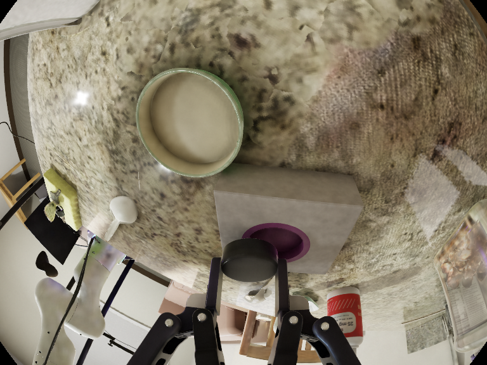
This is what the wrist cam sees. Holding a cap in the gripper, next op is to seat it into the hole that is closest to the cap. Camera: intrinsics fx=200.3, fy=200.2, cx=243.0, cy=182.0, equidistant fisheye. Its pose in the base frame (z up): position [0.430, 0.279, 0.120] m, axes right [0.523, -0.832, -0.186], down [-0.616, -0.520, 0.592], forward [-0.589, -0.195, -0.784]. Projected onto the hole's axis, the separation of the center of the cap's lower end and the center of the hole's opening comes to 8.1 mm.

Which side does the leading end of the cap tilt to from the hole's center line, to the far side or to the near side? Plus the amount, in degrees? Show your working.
If it were straight, the cap would be seen about 58° from end-on
It's seen about 57° from end-on
Its rear end leans 58 - 57 = 1° to the near side, so its leading end points to the far side
Answer: Far side, 1 degree
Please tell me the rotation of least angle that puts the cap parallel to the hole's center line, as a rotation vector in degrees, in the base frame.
[-7, -5, 0]
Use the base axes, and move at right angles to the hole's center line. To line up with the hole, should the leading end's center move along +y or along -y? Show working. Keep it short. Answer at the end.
Move right ≈ 17.4 mm, along [0.52, -0.85, 0.00]
Move to the far side ≈ -3.7 mm, along [-0.85, -0.52, 0.00]
y: 17.4 × -0.85 + -3.7 × -0.52 = -12.9 mm
Answer: -y
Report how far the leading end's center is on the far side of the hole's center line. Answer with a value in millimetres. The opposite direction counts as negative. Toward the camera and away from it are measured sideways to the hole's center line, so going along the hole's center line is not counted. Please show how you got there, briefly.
Leading end at (250,254), hole at (275,245)
Gap along the axis ≈ 8.1 mm
Pushed straight in, it lands at (251,245)
Its miss has a component of 2.8 px to the far side
Scale that way ≈ 0.77 px/mm
Offset = 2.8 / 0.77 = 3.6 mm
Answer: +3.6
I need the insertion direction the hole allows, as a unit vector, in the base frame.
[0.00, 0.00, -1.00]
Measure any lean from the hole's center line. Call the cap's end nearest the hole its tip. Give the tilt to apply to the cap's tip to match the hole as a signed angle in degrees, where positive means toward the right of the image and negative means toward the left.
+8°
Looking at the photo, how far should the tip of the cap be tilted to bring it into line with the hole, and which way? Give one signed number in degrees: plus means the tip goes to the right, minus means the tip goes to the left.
8°
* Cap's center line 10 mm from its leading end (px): (249,265)
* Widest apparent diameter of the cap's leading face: 55 px
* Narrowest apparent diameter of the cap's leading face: 30 px
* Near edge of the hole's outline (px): (279,227)
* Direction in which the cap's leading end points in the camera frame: [0.04, -0.59, 0.81]
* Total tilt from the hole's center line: 8 degrees
